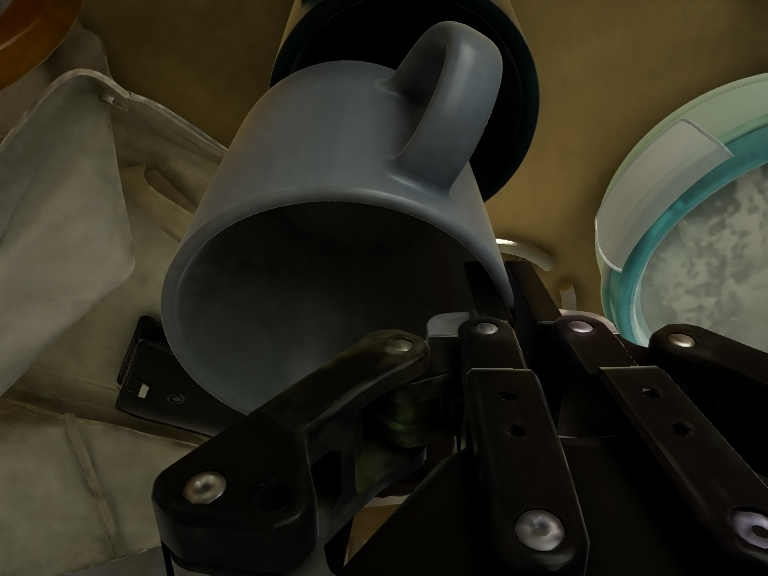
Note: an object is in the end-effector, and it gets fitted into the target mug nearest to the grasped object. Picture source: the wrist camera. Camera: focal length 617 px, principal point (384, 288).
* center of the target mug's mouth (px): (403, 122)
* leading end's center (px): (351, 163)
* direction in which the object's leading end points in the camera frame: [-0.01, -0.68, 0.74]
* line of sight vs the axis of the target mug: 26.8 deg
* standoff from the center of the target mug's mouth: 7.7 mm
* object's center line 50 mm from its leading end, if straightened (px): (343, 251)
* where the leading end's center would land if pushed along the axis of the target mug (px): (352, 152)
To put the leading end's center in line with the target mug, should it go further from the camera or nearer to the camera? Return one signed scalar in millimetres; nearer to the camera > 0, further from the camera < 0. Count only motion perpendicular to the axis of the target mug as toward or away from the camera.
12.4
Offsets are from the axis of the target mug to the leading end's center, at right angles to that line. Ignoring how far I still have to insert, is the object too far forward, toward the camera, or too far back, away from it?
It's too far back.
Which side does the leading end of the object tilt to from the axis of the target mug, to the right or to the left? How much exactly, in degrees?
left, 0.7 deg
